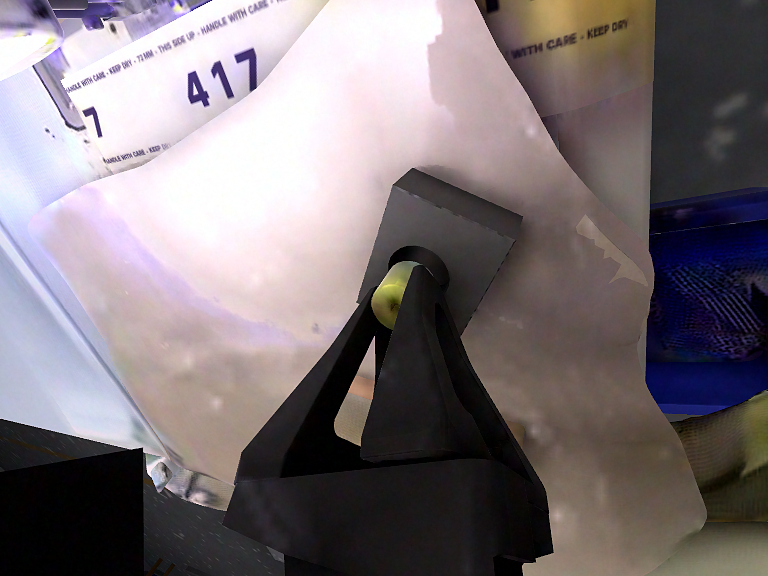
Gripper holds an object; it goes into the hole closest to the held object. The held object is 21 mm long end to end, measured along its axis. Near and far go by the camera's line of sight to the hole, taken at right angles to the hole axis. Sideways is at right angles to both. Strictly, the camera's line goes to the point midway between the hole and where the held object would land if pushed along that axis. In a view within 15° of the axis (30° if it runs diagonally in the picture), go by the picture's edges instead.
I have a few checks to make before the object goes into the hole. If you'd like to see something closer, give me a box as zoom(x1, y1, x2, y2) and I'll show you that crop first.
zoom(350, 220, 470, 340)
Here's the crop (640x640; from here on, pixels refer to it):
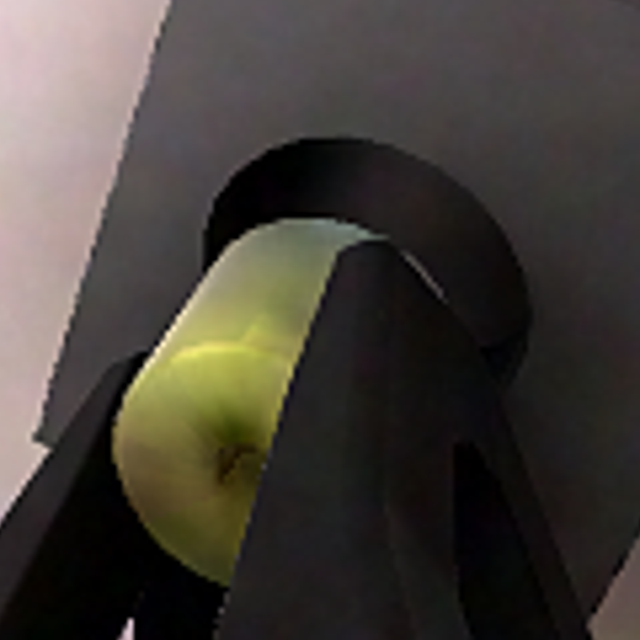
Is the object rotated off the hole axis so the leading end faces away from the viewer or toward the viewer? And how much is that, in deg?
6° away
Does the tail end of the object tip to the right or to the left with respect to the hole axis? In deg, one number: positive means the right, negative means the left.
1
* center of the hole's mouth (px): (363, 290)
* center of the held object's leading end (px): (327, 338)
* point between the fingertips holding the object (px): (287, 344)
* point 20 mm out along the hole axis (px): (273, 429)
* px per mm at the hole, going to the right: 13.1
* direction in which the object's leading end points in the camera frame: [0.31, -0.44, 0.84]
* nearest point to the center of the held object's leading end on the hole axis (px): (340, 326)
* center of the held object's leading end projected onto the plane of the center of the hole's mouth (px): (350, 302)
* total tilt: 6°
